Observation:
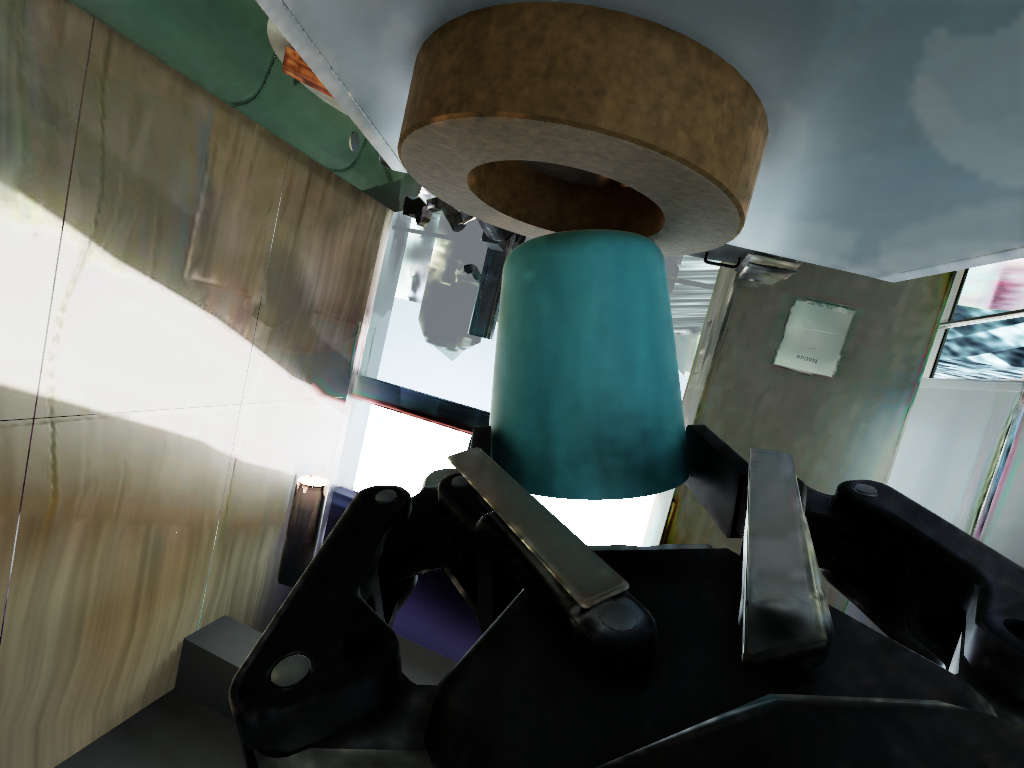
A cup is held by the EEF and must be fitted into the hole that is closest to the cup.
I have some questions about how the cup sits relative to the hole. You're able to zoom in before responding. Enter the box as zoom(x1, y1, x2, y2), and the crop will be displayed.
zoom(330, 30, 840, 540)
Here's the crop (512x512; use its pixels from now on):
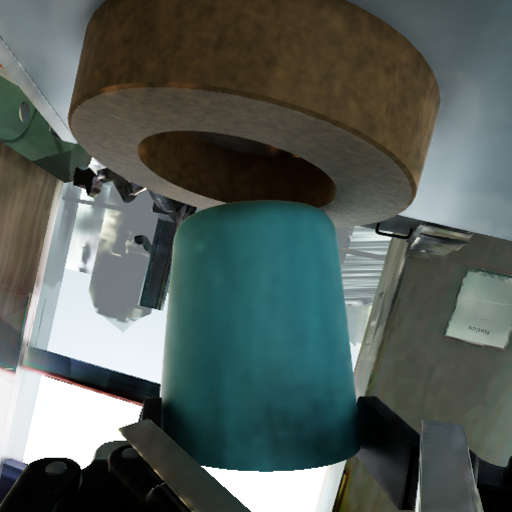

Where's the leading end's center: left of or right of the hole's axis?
right

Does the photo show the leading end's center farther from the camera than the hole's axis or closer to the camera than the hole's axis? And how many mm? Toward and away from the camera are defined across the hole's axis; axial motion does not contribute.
farther, 14.5 mm

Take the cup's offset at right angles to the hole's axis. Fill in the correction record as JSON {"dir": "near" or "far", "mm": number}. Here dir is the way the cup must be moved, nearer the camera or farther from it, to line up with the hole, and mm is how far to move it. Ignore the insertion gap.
{"dir": "near", "mm": 14.5}

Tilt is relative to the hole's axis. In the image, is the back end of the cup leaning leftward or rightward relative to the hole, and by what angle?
Rightward, 15°

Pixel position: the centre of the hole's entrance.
[234, 177]

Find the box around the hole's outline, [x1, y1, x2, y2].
[137, 130, 336, 210]

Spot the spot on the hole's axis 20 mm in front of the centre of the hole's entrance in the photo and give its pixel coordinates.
[220, 236]

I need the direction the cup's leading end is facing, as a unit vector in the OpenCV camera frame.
[-0.03, -1.00, -0.09]

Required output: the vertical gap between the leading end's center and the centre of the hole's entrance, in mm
6.6 mm

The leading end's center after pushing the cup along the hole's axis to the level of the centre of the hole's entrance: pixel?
[256, 195]
